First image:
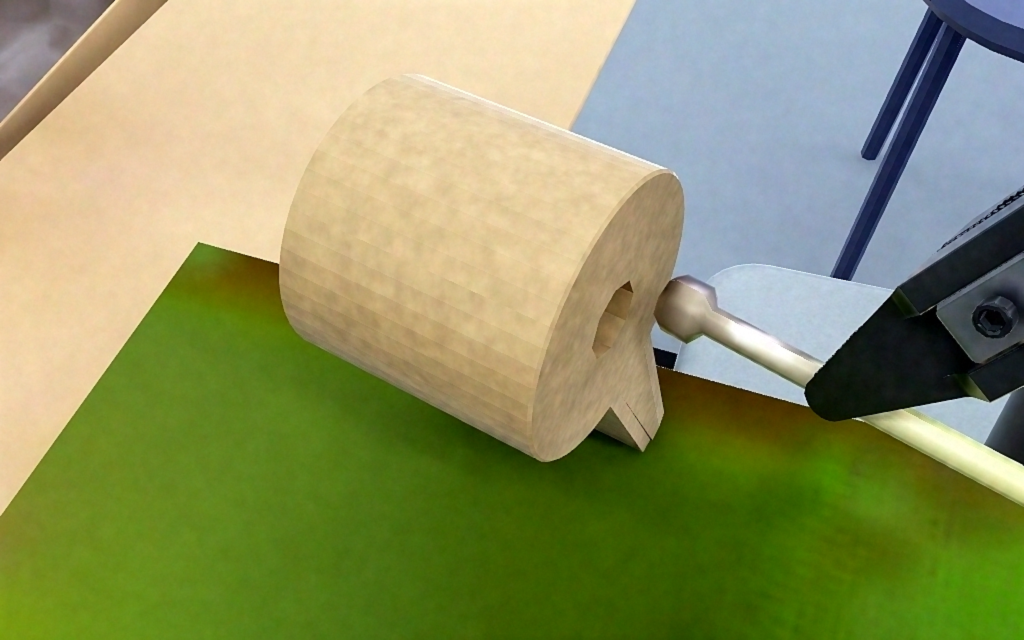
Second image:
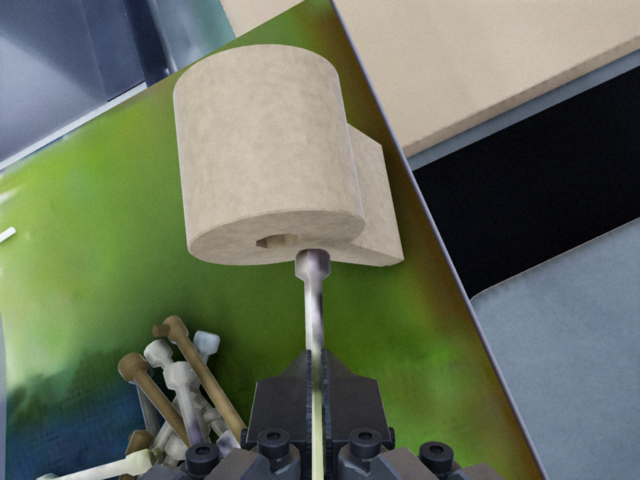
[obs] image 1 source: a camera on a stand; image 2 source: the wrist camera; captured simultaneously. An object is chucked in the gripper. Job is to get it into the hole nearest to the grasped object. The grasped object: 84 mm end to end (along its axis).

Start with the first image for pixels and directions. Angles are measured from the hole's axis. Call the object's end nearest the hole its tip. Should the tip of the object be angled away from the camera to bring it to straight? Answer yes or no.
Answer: no
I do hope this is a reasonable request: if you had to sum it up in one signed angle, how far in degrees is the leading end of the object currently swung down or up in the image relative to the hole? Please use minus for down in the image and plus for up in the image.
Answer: +4.4°
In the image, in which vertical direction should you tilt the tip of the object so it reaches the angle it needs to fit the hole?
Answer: Down
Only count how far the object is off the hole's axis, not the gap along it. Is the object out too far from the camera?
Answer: Yes
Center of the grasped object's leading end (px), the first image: (667, 298)
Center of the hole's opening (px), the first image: (613, 320)
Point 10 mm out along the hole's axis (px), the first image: (663, 342)
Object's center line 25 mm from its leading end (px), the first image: (791, 363)
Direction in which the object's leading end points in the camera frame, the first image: [-0.77, -0.45, 0.44]
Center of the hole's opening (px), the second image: (278, 241)
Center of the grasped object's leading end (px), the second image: (312, 252)
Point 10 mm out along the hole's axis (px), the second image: (282, 271)
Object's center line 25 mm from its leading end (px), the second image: (314, 333)
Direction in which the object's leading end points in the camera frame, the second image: [-0.03, -0.96, 0.27]
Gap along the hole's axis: 5.6 mm
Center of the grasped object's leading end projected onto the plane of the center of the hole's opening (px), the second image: (309, 234)
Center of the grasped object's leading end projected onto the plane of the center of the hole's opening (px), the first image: (639, 286)
